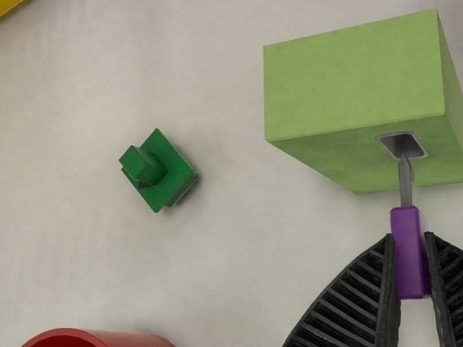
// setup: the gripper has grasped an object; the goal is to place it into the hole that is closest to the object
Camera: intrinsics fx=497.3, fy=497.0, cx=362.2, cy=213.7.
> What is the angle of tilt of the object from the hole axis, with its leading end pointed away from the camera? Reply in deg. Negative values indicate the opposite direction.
0

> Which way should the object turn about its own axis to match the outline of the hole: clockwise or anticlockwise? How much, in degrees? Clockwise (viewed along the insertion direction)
3 degrees anticlockwise

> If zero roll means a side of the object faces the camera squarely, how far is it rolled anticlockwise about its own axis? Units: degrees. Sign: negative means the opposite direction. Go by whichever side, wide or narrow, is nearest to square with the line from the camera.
8

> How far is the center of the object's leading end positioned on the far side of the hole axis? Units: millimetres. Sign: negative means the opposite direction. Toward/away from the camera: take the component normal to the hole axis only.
5.6

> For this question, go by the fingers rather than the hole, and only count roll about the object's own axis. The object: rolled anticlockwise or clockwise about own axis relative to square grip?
anticlockwise

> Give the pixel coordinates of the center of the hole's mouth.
(403, 147)

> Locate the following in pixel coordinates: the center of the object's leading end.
(405, 157)

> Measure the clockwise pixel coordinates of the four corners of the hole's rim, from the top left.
(377, 137), (410, 133), (426, 155), (397, 159)

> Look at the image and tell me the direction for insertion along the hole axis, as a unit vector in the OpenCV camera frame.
[-0.05, -0.98, 0.17]

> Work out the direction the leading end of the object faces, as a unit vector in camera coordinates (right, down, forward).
[-0.06, -0.98, 0.17]

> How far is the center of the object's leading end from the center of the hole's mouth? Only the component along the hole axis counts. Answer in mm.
1.6 mm

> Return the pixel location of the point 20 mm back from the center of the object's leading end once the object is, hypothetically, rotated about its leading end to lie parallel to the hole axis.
(409, 218)

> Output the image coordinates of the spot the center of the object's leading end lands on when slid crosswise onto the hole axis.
(403, 152)

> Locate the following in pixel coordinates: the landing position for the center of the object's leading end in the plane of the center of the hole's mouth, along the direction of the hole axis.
(405, 152)
